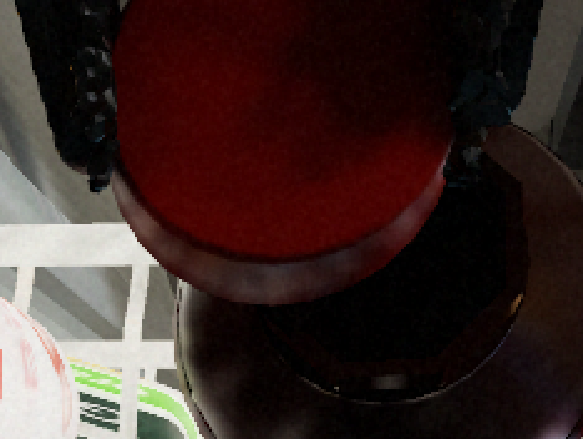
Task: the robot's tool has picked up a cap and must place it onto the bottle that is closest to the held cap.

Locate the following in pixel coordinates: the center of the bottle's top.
(388, 250)
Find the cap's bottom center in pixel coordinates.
(277, 132)
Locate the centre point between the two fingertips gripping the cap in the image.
(282, 161)
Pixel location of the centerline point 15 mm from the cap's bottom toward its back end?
(279, 85)
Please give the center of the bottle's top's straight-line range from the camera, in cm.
15.4 cm
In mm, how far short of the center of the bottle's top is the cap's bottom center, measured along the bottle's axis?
Hard to tell from nearly end-on: probably 0 to 10 mm. A look from the side would help.
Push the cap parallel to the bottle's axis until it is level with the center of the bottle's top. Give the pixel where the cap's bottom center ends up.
(280, 145)
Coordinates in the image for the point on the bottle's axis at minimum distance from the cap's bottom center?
(387, 241)
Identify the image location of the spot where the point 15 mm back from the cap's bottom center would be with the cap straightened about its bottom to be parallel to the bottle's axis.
(262, 82)
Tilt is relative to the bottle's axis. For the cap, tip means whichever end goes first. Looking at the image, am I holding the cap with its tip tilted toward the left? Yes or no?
Yes
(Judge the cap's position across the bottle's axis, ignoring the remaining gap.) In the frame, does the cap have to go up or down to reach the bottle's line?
It has to go down in the frame.
